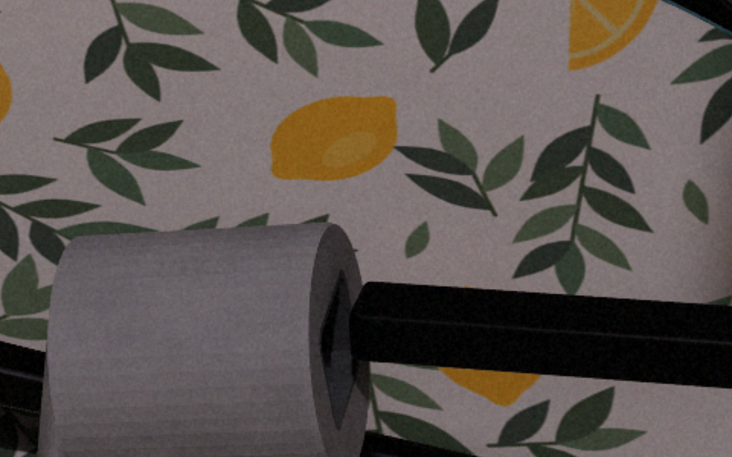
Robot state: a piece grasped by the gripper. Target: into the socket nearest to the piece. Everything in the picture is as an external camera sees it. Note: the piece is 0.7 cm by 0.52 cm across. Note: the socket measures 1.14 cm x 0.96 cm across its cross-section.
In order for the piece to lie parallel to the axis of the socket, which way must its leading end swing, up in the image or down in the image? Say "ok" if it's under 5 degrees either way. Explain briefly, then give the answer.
Leading end at (356, 320)
20 mm back along its center line: (576, 336)
If it were straight, that would be at (575, 310)
The difference has a component of 26.0 px down in the image
At about 11.23 px/mm, that's 26.0 / 11.23 = 2.3 mm
Its rear end leans asin(2.3 / 20) = 7° that way, so its leading end points up in the image
Final answer: down

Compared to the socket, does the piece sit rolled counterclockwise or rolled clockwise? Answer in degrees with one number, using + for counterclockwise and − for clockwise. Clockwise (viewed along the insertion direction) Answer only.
-5

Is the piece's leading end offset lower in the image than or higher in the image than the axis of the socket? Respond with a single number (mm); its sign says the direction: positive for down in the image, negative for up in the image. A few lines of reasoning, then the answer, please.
Leading end at (356, 320), socket at (340, 349)
Gap along the axis ≈ 1.3 mm
Pushed straight in, it lands at (341, 320)
Its miss has a component of 28.6 px up in the image
Scale that way ≈ 11.01 px/mm
Offset = 28.6 / 11.01 = 2.6 mm
Final answer: -2.6

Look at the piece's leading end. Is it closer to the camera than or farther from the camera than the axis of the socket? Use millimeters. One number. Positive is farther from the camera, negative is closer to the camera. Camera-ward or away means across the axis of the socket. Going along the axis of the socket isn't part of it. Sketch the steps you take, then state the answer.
Leading end at (356, 320), socket at (340, 349)
Gap along the axis ≈ 1.3 mm
Pushed straight in, it lands at (341, 320)
Its miss has a component of 2.5 px farther from the camera
Scale that way ≈ 2.65 px/mm
Offset = 2.5 / 2.65 = 0.9 mm
Final answer: 0.9

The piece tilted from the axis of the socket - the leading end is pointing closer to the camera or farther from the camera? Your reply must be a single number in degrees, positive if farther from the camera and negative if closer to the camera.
-1
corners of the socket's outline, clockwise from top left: (342, 271), (359, 358), (337, 428), (319, 340)
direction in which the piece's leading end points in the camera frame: [-0.95, -0.08, 0.31]
